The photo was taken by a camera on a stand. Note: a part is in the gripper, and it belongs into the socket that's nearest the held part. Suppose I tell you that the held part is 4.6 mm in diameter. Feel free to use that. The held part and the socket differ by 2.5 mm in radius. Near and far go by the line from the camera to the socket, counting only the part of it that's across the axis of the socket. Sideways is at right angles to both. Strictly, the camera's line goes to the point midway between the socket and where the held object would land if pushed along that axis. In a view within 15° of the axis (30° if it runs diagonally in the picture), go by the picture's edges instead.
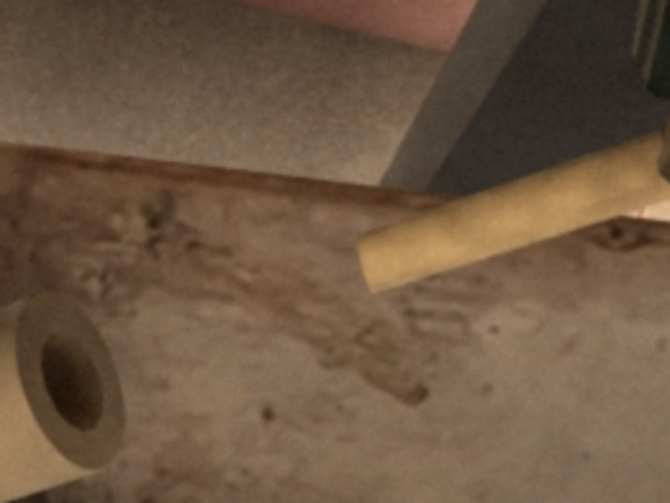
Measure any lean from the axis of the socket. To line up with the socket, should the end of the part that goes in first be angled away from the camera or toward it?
away
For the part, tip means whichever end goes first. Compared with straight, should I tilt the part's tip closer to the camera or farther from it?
Farther from the camera.
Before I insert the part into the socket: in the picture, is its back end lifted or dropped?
Dropped
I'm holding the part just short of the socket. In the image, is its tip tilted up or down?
Up
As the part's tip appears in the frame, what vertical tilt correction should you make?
Tip tilted down
